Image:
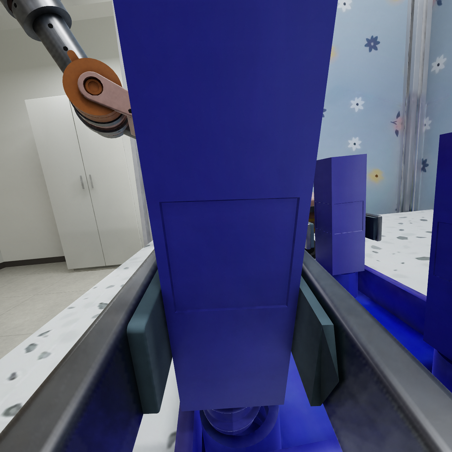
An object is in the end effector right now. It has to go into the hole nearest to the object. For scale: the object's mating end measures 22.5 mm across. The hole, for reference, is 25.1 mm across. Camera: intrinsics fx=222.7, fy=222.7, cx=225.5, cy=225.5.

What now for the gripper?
Tilt the object's upper end 4 degrees left and 12 degrees away from the camera, pivoting on its bottom. Move the object 3 mm right and 4 mm away from the camera. Then guide it straight in.
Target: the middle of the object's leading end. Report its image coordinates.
(230, 403)
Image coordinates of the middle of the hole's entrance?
(238, 402)
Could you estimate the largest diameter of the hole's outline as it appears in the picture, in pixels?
61
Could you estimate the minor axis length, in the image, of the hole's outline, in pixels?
58
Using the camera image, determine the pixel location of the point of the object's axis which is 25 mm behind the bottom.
(229, 360)
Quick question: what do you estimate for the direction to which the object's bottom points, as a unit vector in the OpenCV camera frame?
[0.02, 0.92, 0.39]
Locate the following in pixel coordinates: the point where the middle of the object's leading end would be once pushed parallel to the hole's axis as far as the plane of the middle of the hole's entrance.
(231, 412)
